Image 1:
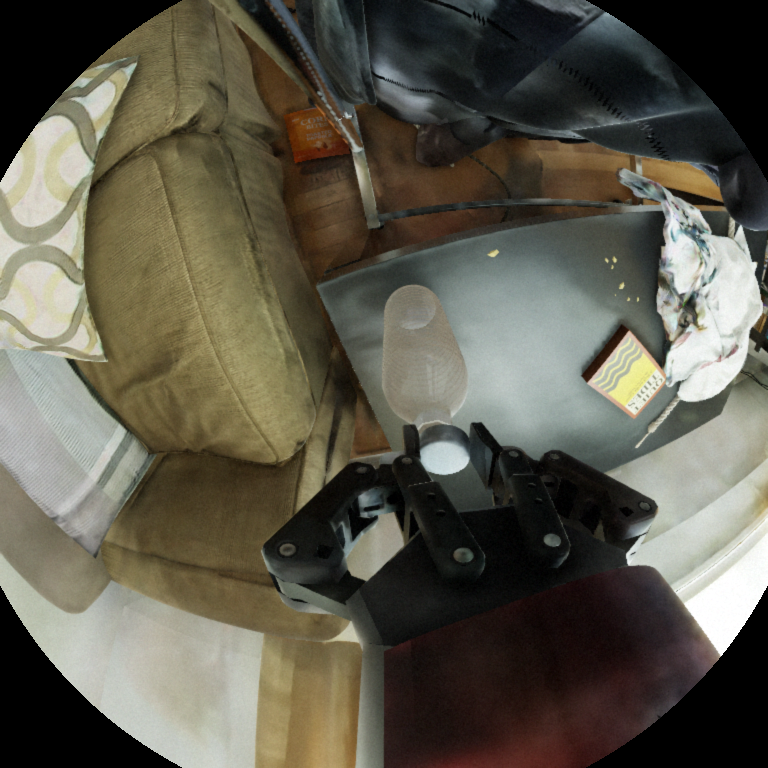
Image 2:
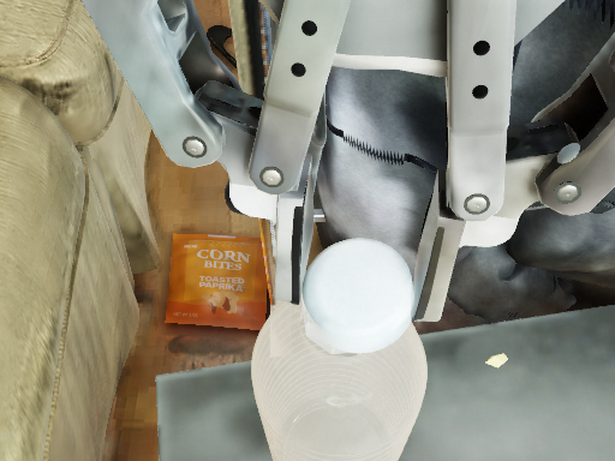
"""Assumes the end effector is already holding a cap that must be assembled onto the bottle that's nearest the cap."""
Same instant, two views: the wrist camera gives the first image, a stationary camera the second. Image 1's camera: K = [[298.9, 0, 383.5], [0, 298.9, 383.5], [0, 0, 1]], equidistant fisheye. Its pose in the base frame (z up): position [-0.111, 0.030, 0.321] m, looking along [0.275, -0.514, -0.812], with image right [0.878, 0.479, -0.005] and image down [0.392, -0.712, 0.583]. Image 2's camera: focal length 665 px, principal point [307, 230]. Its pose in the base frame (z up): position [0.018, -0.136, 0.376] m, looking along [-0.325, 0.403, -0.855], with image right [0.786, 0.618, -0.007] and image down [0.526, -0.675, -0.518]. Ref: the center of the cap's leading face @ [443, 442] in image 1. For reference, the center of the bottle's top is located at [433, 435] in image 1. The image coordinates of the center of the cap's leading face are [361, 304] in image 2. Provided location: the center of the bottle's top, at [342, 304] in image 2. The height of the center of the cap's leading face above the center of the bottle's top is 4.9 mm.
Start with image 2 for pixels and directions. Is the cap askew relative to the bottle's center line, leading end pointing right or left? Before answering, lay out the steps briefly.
Leading end at [361, 304]
10 mm back along its center line: [356, 288]
If it were straight, that would be at [364, 288]
The difference has a component of 7.3 px left
At about 3.69 px/mm, that's 7.3 / 3.69 = 2.0 mm
Its rear end leans asin(2.0 / 10) = 12° that way, so its leading end points right
So: Right
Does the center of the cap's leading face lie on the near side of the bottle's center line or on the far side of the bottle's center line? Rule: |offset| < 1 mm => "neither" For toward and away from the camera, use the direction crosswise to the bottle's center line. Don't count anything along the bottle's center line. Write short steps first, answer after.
Image 2: leading end at [361, 304], bottle at [342, 304]
Image 1: leading end at [443, 442], bottle at [433, 435]
Let g be the gap along the axis, d the offset away from image 2's camera, and s the offset to the right in image 2
s ≈ 5.5 mm
In image 2 it looks 0.6 mm out along the axis: 0.42 g + 0.91 d - 0.03 s = 0.6
In image 1 it looks 5.3 mm out along the axis: 0.72 g - 0.68 d + 0.14 s = 5.3
Solving: g = 4.9 mm, d = -1.4 mm
So: Near side
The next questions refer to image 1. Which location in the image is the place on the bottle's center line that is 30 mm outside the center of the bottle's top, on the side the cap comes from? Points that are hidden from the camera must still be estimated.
[440, 475]
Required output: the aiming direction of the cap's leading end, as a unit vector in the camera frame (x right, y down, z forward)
[0.20, -0.57, 0.79]
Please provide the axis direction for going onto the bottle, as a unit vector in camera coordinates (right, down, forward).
[0.01, -0.58, 0.81]
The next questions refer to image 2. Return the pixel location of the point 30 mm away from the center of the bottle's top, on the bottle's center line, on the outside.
[346, 254]
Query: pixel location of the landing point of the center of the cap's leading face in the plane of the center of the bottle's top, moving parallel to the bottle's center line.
[360, 311]
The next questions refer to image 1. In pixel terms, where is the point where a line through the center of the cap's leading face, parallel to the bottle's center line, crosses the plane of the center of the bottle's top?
[442, 436]
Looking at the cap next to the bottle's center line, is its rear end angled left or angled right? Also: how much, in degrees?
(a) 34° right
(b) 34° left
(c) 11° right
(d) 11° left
d
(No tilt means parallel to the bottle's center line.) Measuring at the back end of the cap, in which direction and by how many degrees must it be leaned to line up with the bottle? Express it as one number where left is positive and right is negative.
-11°
